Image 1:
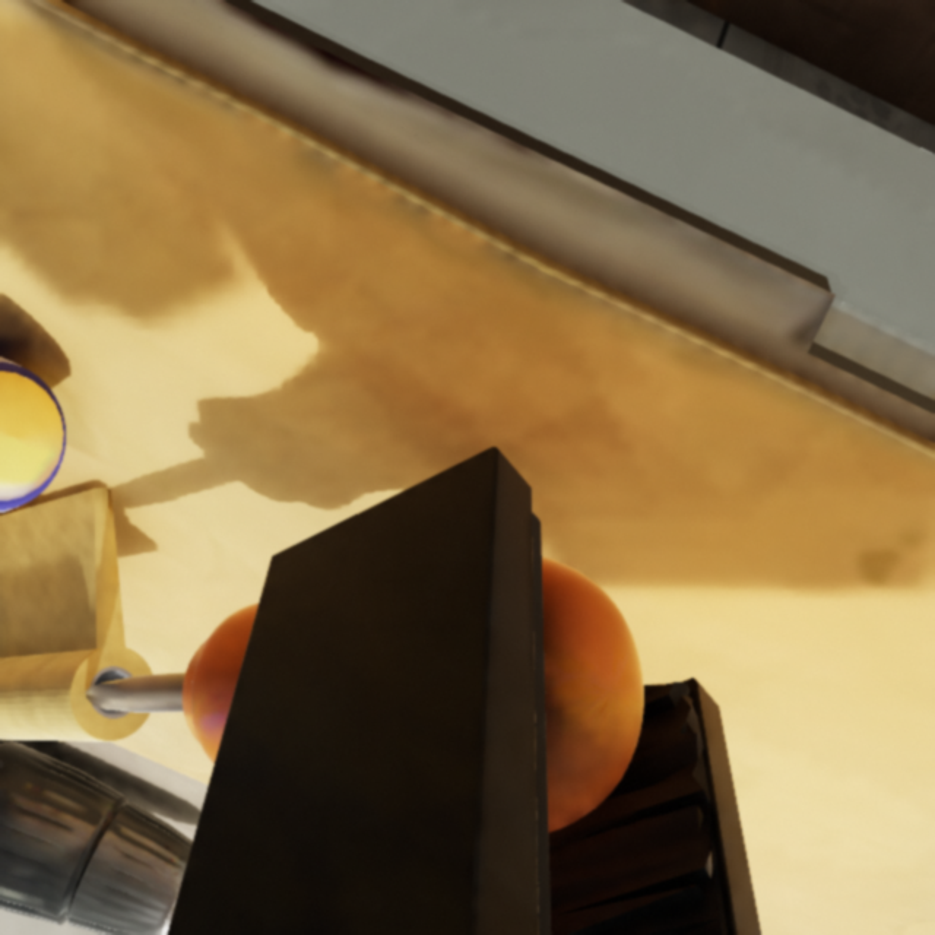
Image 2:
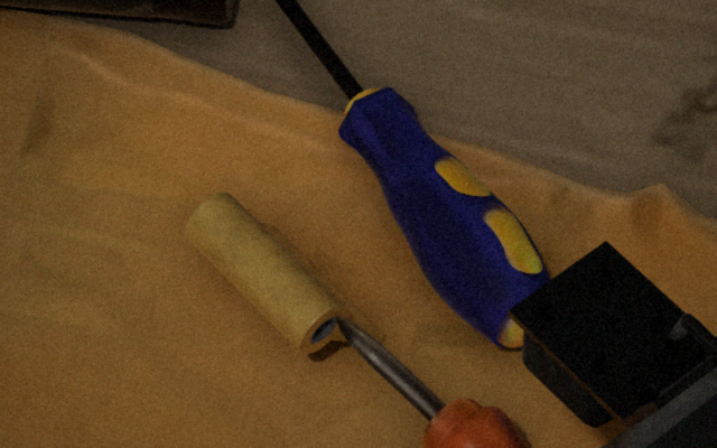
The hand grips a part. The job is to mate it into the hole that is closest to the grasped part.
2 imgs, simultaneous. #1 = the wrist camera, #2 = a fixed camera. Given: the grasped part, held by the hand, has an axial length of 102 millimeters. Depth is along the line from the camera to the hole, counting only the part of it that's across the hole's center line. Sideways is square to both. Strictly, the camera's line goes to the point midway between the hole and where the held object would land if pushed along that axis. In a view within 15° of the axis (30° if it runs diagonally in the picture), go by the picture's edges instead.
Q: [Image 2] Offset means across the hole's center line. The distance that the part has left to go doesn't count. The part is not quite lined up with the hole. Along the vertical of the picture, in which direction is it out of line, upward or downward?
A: Upward

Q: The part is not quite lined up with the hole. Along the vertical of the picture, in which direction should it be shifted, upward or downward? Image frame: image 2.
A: Downward

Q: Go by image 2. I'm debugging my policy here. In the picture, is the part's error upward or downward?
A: Upward
